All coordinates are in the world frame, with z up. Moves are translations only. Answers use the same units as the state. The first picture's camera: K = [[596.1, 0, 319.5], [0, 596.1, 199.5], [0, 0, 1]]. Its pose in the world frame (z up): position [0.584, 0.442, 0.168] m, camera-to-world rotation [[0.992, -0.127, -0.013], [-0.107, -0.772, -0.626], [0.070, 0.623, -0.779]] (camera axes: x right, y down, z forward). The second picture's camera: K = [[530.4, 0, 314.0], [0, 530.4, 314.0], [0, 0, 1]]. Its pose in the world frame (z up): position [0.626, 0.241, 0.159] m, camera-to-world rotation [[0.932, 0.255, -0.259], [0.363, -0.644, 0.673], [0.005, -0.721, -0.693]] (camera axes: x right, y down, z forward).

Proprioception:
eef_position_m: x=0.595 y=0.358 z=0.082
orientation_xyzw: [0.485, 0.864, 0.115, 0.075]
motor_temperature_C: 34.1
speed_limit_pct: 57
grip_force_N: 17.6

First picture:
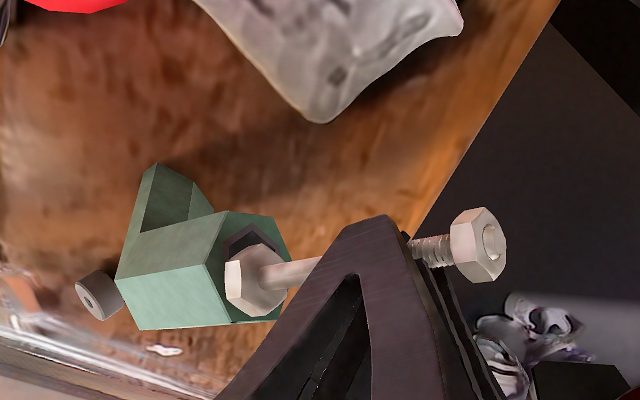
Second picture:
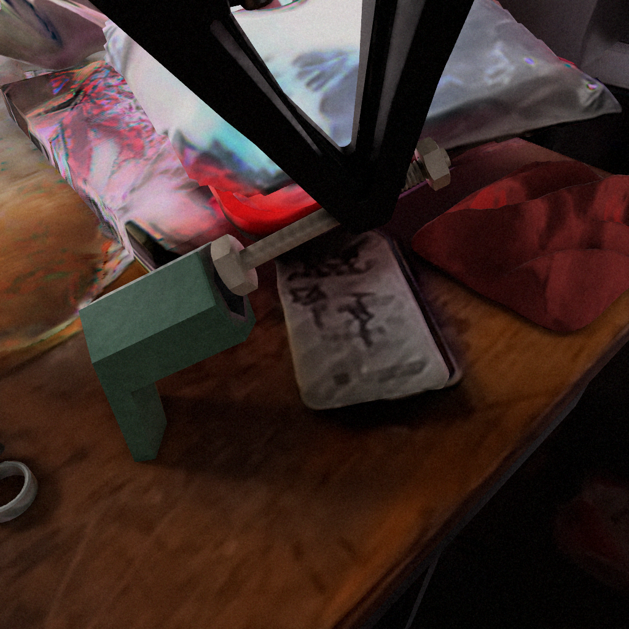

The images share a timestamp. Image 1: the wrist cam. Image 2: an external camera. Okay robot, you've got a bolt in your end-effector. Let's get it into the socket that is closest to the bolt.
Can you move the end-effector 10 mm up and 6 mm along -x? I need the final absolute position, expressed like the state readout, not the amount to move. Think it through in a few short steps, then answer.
Now at x=0.595 y=0.358 z=0.082
Move by x=-0.006 y=0.000 z=0.010
x: 0.595 - 0.006 = 0.589
y: 0.358 + 0.000 = 0.358
z: 0.082 + 0.010 = 0.092
=> x=0.589 y=0.358 z=0.092
